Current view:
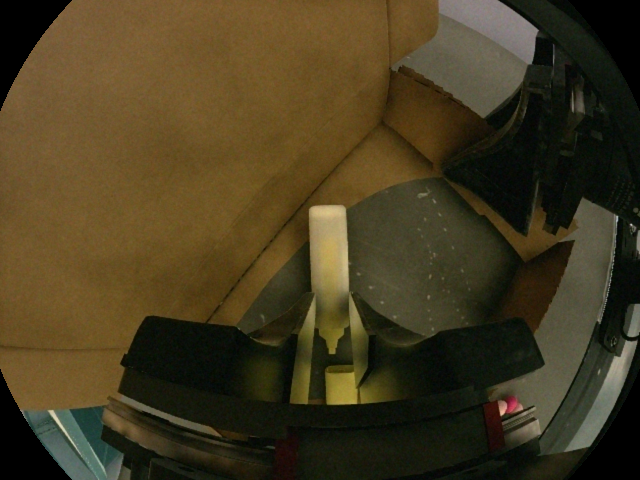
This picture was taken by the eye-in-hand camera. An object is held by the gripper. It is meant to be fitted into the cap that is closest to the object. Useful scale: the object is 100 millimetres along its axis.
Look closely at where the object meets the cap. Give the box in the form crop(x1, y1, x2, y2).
crop(280, 310, 380, 410)
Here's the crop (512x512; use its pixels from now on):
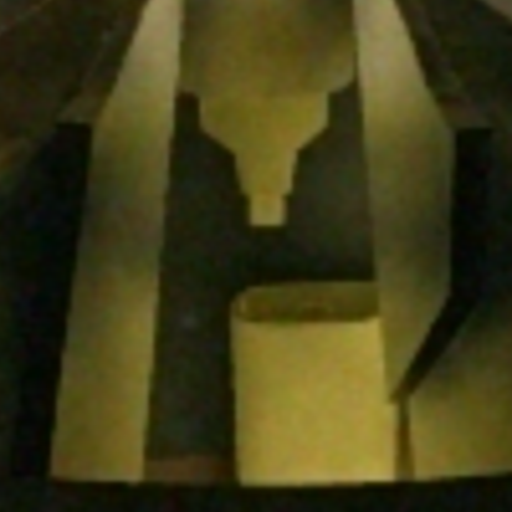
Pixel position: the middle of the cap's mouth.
(314, 302)
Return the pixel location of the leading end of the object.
(266, 222)
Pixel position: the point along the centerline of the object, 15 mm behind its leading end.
(264, 126)
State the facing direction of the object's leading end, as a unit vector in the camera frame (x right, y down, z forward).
[0.04, 1.00, 0.06]
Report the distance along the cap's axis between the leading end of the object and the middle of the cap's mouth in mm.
15.3 mm
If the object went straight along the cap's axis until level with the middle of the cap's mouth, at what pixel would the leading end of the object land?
(269, 322)
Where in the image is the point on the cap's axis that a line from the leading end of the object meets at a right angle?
(312, 205)
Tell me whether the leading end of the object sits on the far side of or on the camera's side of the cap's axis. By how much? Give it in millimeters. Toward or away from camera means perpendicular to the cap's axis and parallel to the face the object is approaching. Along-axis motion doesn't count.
6.5 mm to the camera's side
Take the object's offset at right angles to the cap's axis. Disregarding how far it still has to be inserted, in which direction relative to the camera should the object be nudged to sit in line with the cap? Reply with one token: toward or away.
away
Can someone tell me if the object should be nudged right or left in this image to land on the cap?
It should be nudged right.
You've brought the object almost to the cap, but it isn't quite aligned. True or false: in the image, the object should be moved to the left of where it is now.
False
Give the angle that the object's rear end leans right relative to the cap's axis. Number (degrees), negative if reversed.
1
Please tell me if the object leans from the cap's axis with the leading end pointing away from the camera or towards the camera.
away
